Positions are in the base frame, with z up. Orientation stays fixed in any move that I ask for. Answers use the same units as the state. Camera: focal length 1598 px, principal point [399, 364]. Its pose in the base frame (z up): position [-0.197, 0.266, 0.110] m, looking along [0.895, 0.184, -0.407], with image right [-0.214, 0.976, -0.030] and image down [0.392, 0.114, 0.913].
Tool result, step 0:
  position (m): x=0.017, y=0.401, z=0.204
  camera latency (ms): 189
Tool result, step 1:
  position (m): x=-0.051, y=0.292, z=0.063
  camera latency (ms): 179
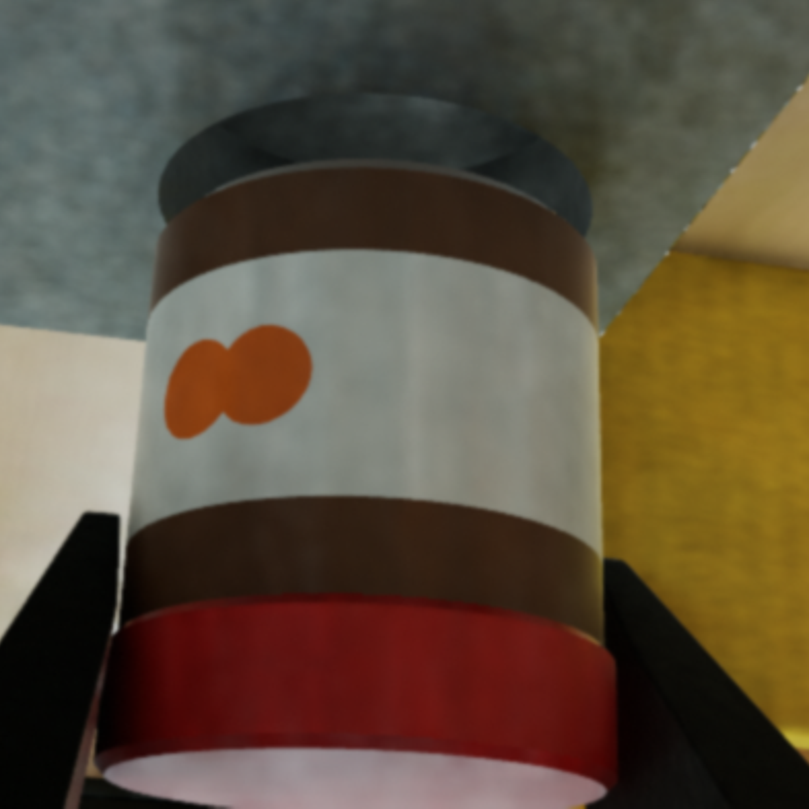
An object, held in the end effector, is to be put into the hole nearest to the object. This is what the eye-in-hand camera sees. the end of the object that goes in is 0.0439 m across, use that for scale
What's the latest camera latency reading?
179 ms
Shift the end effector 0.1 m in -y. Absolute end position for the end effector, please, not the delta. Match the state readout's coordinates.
x=-0.051, y=0.192, z=0.063
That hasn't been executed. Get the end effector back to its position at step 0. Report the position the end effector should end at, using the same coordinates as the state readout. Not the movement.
x=0.017, y=0.401, z=0.204
